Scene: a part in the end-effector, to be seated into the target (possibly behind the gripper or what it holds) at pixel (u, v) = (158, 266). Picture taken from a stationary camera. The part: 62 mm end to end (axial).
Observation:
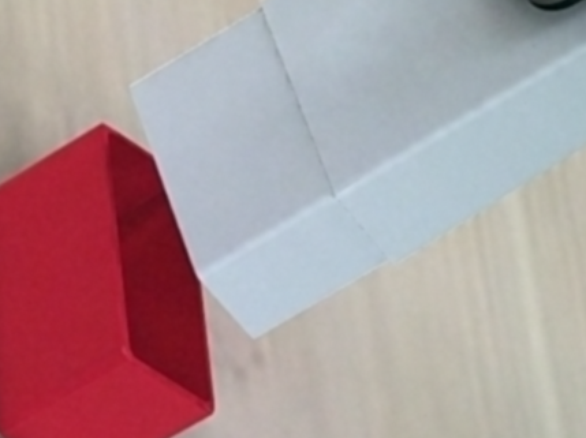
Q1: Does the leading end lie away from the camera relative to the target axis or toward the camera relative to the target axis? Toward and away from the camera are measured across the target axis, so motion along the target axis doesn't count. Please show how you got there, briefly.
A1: Leading end at [190, 211], target at [158, 266]
Gap along the axis ≈ 9.6 mm
Pushed straight in, it lands at [130, 246]
Its miss has a component of 13.8 px toward the camera
Scale that way ≈ 3.87 px/mm
Offset = 13.8 / 3.87 = 3.6 mm
Final answer: toward
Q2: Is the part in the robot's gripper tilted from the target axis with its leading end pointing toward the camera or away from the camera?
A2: toward
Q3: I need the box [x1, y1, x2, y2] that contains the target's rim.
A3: [105, 127, 212, 407]
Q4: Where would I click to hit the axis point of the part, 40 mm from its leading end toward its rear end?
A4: [471, 45]
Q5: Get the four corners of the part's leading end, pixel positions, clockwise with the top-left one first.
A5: [127, 83], [185, 149], [255, 341], [196, 276]
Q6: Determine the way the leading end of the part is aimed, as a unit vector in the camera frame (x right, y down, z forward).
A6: [-0.84, 0.49, 0.23]
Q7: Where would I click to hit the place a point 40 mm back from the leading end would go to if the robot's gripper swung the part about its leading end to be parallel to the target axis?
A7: [449, 61]
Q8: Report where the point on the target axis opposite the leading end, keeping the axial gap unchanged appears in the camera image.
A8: [218, 231]
